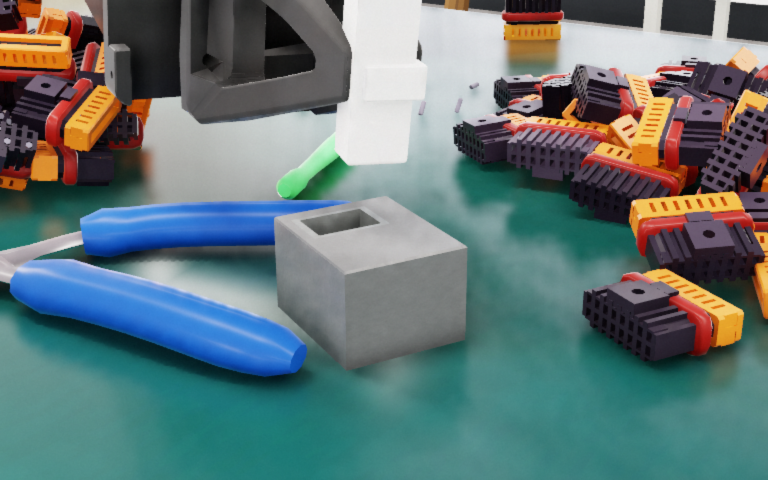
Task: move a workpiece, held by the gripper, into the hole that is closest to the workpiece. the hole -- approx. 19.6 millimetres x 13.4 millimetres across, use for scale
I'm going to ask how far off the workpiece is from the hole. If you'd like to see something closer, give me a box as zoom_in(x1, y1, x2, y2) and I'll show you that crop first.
zoom_in(140, 0, 520, 380)
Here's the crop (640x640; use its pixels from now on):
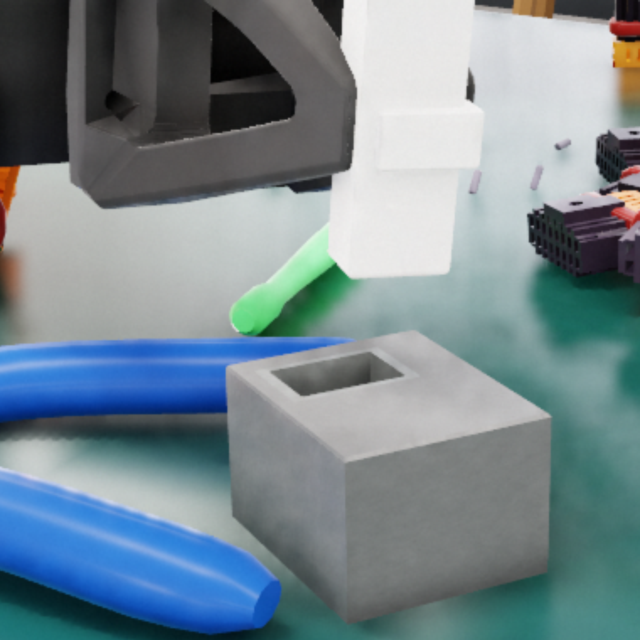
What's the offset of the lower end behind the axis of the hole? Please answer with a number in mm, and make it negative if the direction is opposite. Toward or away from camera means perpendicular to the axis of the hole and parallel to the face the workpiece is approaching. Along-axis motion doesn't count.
3.0
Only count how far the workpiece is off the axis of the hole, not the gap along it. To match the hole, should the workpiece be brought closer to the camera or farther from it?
Closer
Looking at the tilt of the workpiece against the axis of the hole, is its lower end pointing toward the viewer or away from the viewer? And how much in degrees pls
away, 1°
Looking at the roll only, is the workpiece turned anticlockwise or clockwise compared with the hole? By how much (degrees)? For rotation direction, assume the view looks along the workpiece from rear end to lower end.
clockwise, 9°
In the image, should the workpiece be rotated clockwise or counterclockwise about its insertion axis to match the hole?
counterclockwise
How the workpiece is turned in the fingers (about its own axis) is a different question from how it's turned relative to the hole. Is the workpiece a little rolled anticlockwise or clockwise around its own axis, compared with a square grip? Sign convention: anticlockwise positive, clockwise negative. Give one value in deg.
-8
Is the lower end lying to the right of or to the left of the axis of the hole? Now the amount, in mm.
right, 8.9 mm
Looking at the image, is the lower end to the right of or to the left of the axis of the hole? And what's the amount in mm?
right, 8.9 mm
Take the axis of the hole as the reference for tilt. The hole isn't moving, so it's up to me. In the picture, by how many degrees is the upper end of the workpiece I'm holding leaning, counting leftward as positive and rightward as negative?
-5°
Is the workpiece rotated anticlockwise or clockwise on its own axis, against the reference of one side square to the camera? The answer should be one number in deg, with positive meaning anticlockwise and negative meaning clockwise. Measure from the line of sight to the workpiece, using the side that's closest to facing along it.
21
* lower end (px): (387, 266)
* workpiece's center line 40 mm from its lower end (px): (406, 31)
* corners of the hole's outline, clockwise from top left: (268, 371), (370, 351), (406, 375), (302, 396)
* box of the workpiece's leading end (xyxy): [326, 252, 449, 280]
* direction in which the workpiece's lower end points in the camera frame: [-0.08, 0.92, 0.40]
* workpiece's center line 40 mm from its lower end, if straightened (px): (385, 29)
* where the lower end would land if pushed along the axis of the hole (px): (388, 366)
